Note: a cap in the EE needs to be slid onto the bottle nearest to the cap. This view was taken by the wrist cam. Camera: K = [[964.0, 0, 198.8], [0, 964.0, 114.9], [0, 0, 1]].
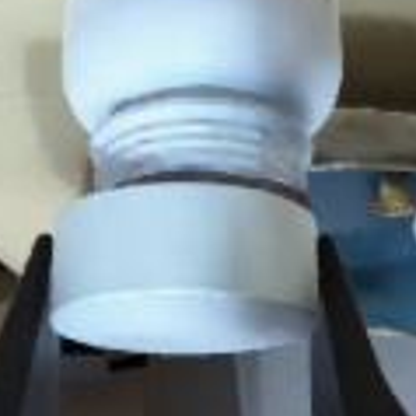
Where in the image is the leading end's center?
x=185, y=228

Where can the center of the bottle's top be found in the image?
x=202, y=217

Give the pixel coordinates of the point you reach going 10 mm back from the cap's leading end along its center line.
x=184, y=285

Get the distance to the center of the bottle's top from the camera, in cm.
16.4 cm

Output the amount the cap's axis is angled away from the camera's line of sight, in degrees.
72

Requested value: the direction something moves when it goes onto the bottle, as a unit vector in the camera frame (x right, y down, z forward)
[0.01, -0.89, 0.45]

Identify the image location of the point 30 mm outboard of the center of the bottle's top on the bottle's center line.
x=200, y=398

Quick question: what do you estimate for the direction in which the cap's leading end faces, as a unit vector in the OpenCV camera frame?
[0.00, -0.91, 0.42]

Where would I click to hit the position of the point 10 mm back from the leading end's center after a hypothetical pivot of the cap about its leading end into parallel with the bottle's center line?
x=184, y=285

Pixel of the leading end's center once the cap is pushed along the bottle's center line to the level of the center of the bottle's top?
x=185, y=220

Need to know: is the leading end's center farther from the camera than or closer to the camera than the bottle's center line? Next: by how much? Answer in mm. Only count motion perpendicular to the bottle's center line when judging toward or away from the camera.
1.7 mm farther

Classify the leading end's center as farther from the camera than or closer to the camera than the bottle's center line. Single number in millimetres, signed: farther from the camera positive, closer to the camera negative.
1.7

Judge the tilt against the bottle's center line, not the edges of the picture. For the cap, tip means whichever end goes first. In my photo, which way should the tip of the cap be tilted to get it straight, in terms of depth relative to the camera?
Away from the camera

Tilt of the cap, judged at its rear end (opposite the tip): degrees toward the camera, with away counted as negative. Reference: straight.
-2°

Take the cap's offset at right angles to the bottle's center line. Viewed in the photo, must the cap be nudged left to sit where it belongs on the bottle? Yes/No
No

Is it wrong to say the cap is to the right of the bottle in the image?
Yes
